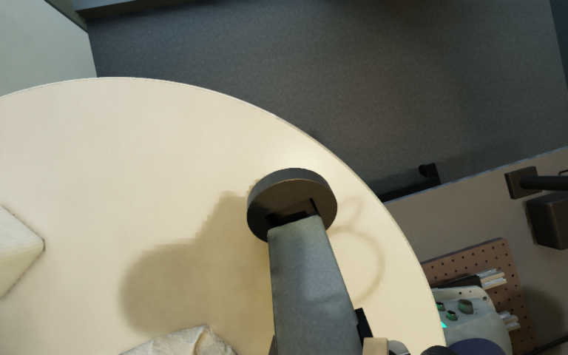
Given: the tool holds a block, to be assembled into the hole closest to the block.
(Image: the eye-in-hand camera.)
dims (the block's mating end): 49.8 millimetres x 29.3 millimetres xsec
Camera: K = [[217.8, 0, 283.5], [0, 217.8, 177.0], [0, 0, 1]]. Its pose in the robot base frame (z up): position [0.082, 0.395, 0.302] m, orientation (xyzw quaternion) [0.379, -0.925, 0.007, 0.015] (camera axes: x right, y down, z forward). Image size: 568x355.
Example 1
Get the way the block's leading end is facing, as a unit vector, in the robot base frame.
[0.46, -0.33, -0.83]

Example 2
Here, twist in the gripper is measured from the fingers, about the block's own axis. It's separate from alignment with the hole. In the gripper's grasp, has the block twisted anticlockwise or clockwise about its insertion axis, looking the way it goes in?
Clockwise

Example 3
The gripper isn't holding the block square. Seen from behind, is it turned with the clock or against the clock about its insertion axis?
It's turned with the clock.

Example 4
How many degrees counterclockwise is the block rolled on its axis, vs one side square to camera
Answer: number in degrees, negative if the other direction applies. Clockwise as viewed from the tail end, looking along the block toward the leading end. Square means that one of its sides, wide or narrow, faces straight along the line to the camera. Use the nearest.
7

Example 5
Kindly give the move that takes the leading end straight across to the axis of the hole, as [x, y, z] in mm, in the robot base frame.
[-2.3, 2.0, -2.1]

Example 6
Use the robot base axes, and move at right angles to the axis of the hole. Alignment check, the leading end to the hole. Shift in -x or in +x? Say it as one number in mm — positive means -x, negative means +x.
2

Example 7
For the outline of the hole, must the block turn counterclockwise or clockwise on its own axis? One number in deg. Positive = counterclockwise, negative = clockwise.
6

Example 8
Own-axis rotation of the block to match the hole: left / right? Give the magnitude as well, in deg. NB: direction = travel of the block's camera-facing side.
6° left

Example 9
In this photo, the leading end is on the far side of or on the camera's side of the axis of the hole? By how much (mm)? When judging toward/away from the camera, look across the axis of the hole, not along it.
4 mm to the camera's side

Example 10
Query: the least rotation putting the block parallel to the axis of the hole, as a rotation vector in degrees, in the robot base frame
[0, -1, 0]

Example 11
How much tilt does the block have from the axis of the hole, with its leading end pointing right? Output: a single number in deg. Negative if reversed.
1

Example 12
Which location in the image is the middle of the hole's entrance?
[293, 216]

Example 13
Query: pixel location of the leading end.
[297, 230]

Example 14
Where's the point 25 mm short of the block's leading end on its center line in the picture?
[302, 253]

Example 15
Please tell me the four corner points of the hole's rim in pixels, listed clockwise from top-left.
[263, 216], [311, 197], [320, 216], [276, 234]

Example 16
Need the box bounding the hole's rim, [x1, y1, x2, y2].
[263, 197, 320, 234]

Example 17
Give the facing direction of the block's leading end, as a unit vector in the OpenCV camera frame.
[-0.12, -0.56, 0.82]

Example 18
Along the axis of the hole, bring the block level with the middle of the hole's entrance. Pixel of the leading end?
[293, 213]

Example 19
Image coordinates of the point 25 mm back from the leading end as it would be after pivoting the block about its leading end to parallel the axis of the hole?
[302, 253]

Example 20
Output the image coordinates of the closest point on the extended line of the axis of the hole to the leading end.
[297, 233]
